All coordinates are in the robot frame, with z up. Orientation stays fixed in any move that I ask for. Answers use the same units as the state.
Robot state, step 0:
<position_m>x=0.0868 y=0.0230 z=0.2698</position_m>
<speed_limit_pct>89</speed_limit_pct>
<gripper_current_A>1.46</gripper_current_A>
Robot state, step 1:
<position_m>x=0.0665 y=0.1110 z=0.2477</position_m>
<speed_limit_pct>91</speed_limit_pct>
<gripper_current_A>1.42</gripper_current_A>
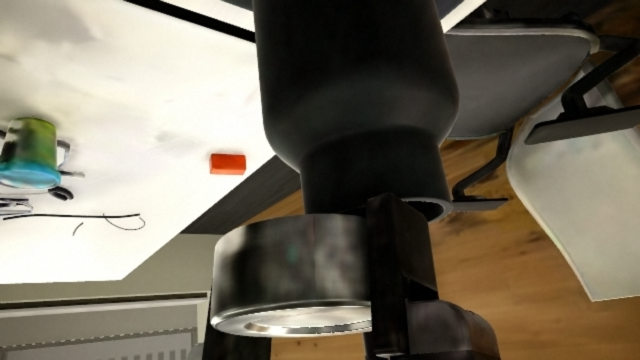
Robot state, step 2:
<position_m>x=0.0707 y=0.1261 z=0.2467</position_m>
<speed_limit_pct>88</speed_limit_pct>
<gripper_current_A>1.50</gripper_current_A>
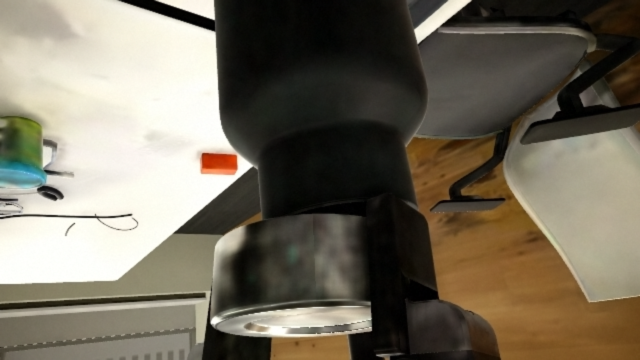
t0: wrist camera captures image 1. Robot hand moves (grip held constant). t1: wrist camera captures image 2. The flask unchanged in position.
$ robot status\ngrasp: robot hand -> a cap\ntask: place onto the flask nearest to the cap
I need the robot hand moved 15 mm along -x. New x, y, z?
x=0.0557 y=0.1261 z=0.2467
